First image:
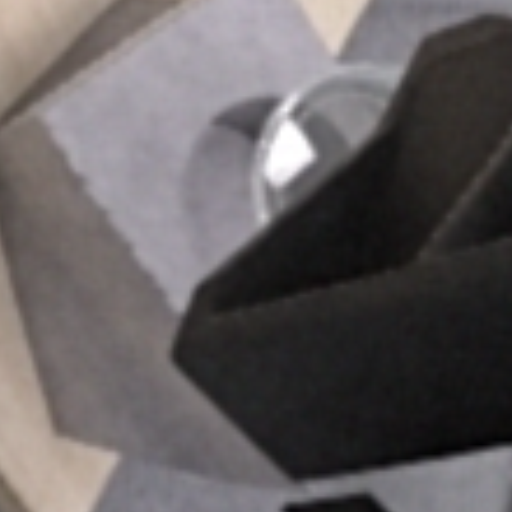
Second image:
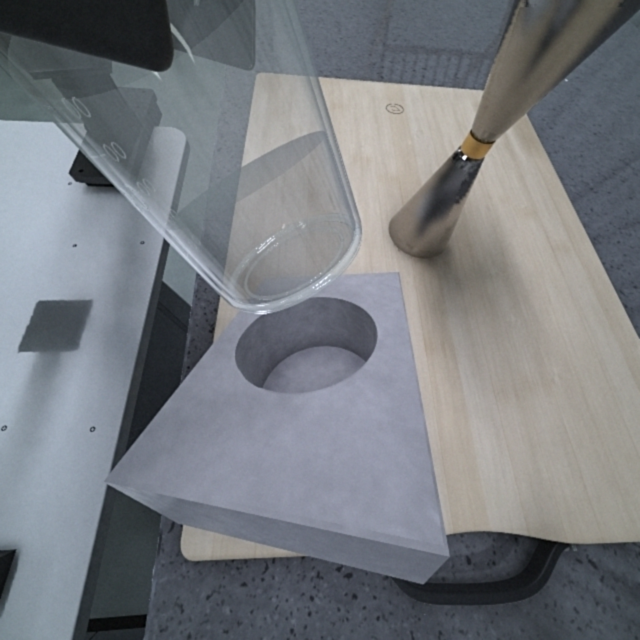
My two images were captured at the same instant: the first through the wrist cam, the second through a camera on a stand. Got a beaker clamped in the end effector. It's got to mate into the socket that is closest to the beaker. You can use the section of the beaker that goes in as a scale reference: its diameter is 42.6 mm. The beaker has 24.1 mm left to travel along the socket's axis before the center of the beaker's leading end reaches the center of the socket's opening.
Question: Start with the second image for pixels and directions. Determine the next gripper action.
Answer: Swing the beaker's tail end 17° to the right and 6° away from the viewer, pivoting on its leading end. Shift the beaker 3.3 mm toward the viewer. Then push it straight in.
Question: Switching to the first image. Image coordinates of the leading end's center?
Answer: (346, 175)
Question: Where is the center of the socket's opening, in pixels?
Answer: (283, 209)
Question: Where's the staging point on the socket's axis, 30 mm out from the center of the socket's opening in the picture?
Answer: (376, 186)
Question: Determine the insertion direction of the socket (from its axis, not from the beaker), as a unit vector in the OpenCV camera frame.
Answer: [-0.66, 0.25, 0.71]
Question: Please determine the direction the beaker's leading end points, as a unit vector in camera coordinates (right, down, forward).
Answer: [-0.61, -0.04, 0.79]
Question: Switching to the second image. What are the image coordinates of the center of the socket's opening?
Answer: (305, 333)
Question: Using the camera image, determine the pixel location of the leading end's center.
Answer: (293, 262)
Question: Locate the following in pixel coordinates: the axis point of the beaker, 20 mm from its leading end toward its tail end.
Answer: (252, 192)
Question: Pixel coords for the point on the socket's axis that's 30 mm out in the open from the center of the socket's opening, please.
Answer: (284, 246)
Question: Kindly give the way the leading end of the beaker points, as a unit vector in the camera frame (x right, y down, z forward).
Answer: [0.39, 0.64, 0.67]
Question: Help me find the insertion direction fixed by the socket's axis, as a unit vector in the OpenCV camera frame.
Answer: [0.14, 0.80, 0.59]
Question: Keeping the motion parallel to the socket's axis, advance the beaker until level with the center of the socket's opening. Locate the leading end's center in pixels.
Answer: (307, 327)
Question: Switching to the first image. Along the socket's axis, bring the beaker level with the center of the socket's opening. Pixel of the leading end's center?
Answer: (273, 195)
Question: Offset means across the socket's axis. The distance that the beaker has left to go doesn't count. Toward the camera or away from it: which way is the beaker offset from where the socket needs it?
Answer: Toward
